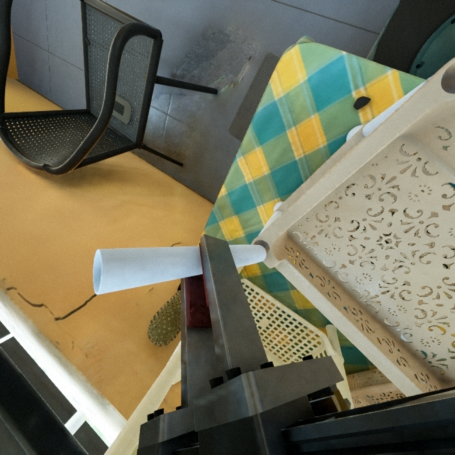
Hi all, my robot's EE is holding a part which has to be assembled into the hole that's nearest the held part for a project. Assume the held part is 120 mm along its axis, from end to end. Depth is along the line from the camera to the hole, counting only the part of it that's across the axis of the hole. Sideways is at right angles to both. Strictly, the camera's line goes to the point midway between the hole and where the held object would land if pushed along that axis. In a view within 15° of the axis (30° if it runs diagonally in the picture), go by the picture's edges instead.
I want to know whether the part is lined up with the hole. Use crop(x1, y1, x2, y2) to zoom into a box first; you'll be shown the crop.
crop(200, 220, 300, 320)
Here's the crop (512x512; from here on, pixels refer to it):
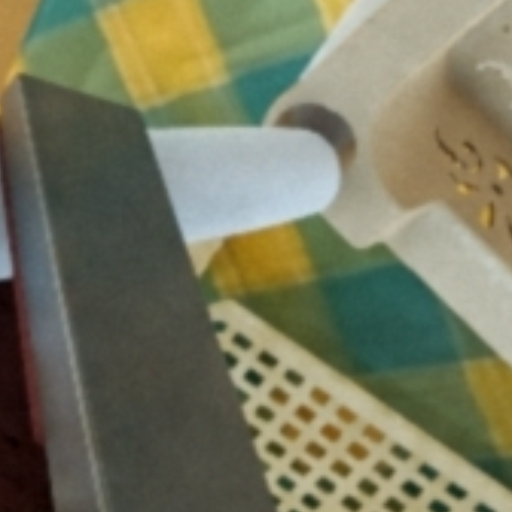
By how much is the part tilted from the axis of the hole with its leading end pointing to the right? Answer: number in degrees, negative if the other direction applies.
27
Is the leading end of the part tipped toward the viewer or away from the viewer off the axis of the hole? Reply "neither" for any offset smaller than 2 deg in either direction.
Away
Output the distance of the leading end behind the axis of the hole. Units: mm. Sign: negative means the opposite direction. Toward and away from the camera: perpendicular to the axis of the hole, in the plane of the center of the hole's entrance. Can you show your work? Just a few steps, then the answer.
Leading end at (303, 171), hole at (312, 143)
Gap along the axis ≈ 7.7 mm
Pushed straight in, it lands at (312, 153)
Its miss has a component of 9.8 px away from the viewer
Scale that way ≈ 4.7 px/mm
Offset = 9.8 / 4.7 = 2.1 mm
So: 2.1
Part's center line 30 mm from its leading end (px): (198, 183)
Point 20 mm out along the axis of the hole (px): (287, 190)
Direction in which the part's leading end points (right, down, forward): [0.69, 0.05, 0.72]
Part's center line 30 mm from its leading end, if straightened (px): (260, 256)
